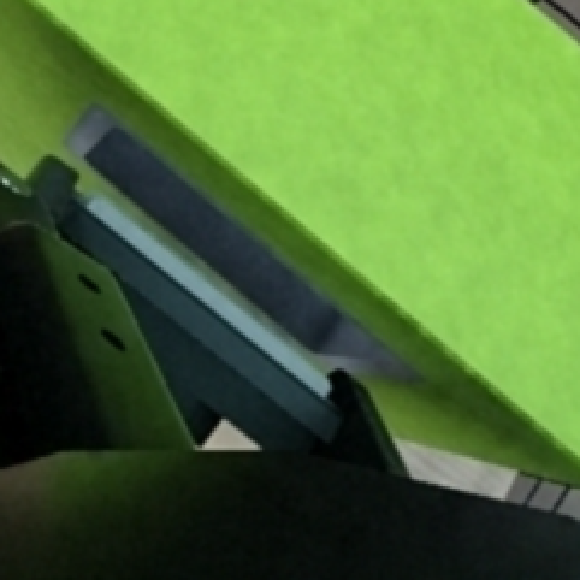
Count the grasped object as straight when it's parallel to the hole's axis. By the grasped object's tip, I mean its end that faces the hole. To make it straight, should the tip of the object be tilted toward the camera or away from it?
The tip should be tilted 12° away from the camera.

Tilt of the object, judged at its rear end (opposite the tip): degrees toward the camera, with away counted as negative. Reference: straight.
-12°

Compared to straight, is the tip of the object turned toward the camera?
Yes

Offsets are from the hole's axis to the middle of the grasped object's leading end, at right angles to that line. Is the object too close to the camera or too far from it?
Too close

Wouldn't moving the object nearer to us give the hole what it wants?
No

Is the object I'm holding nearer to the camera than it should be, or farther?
It's nearer than it should be.
